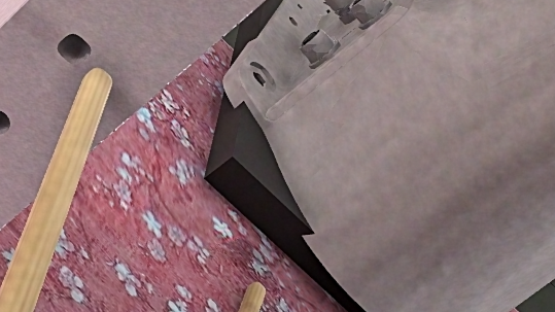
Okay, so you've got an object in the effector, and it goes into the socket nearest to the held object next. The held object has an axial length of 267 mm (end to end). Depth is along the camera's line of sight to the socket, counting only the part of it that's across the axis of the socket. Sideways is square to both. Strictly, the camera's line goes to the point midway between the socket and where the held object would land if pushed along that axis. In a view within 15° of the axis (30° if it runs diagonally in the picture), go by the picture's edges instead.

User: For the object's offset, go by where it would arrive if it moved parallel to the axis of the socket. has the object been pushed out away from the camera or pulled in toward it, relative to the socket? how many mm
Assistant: pushed out away from the camera, 2 mm
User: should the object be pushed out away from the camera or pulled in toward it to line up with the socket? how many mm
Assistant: pulled in toward the camera, 2 mm
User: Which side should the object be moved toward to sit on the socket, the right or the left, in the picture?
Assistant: left
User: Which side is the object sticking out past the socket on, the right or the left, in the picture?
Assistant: right
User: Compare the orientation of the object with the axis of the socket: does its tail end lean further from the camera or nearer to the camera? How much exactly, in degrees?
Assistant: 1° nearer
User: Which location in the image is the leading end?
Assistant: (99, 77)
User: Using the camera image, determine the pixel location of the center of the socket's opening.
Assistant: (74, 49)
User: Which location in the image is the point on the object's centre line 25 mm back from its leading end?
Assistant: (80, 126)
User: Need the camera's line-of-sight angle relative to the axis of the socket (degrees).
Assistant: 30
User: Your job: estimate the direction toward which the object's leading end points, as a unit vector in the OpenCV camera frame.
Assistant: [0.16, -0.52, 0.84]
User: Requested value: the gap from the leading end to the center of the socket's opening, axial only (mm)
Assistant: 4
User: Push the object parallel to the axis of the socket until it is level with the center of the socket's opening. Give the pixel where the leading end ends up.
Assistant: (102, 69)
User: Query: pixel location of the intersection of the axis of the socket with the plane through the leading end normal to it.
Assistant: (70, 56)
